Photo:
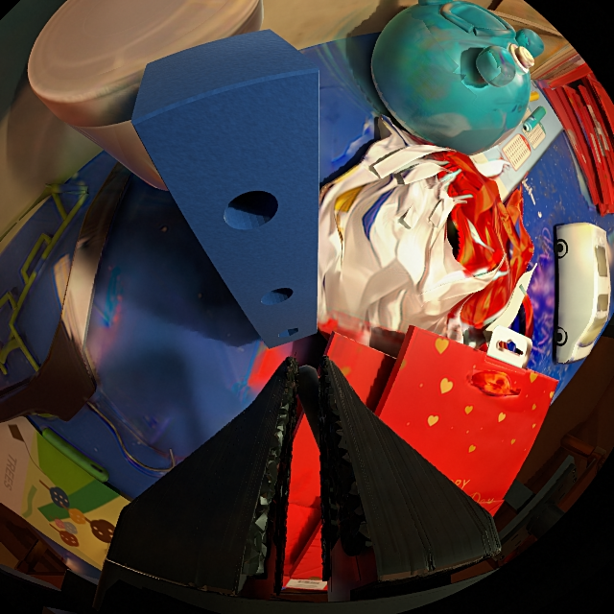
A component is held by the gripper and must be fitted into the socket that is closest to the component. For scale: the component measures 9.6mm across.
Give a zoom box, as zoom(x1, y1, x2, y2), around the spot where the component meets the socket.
zoom(190, 260, 390, 460)
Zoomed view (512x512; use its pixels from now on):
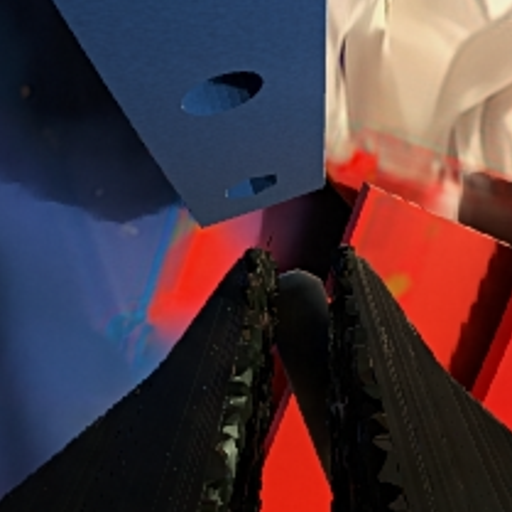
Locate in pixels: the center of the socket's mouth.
(222, 94)
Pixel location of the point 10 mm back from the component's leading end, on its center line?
(307, 338)
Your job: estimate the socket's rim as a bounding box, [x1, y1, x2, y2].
[181, 71, 263, 115]
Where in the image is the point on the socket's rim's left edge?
(181, 108)
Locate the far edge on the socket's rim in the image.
(228, 110)
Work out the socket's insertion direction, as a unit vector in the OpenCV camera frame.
[-0.33, -0.88, 0.35]
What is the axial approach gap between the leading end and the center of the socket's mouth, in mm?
28.3 mm
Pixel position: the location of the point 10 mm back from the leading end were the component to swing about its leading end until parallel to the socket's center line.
(307, 339)
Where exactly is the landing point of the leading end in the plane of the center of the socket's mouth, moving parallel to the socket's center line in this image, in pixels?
(225, 105)
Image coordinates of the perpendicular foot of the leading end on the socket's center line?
(282, 270)
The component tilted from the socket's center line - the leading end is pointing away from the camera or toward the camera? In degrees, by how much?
Toward, 14.9°
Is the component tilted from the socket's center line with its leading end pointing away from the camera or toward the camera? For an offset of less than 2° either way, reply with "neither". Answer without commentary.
Toward
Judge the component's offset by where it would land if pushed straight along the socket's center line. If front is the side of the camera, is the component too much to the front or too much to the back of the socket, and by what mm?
Too much to the back, 4.3 mm.
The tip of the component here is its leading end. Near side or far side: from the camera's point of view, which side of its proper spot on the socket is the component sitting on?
Far side
